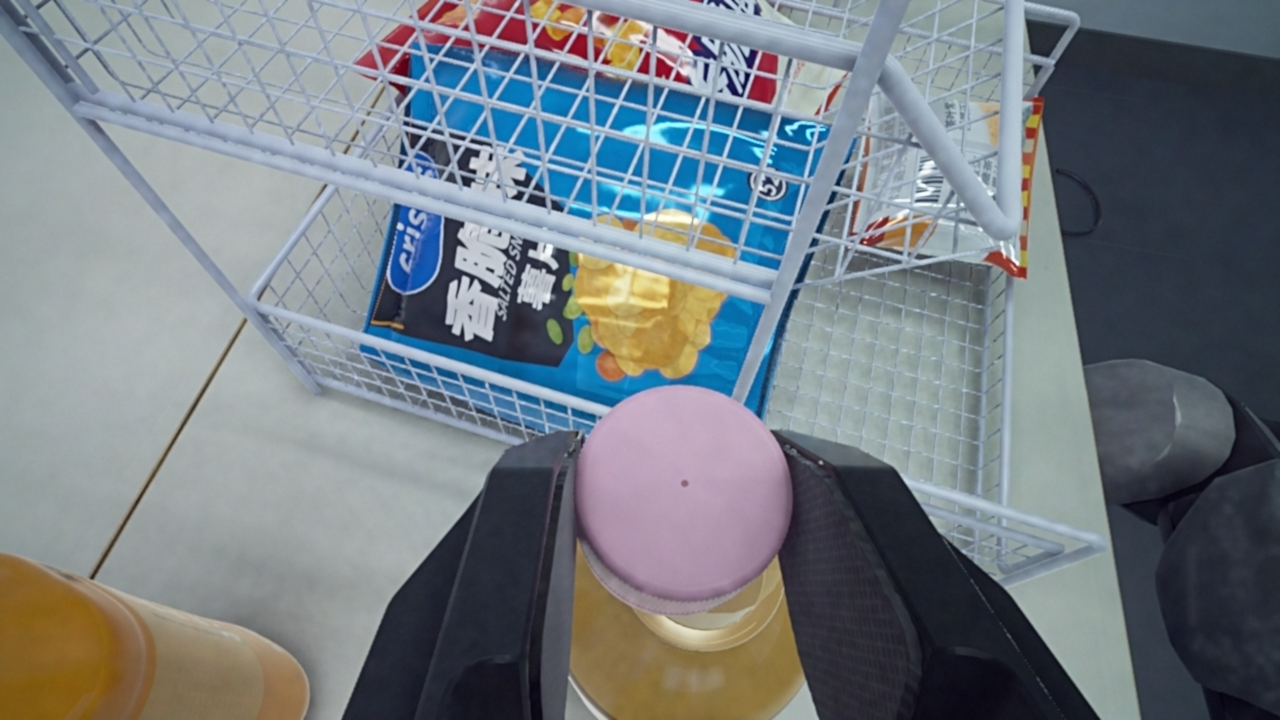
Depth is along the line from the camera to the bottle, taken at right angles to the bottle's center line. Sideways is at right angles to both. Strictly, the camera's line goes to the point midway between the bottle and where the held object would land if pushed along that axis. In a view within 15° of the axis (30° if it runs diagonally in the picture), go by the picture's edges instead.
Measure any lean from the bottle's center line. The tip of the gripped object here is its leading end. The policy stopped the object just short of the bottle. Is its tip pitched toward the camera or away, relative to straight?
Its tip is pitched away from the camera.

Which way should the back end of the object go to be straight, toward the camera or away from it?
Away from the camera, by 3°.

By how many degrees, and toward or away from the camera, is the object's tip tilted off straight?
3 degrees, away from the camera.

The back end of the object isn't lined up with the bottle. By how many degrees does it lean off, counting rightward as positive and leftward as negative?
+2°

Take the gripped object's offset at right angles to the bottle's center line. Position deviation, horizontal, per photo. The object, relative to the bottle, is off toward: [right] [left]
Left

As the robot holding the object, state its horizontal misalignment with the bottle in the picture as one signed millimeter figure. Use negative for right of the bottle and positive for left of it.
+7.6 mm
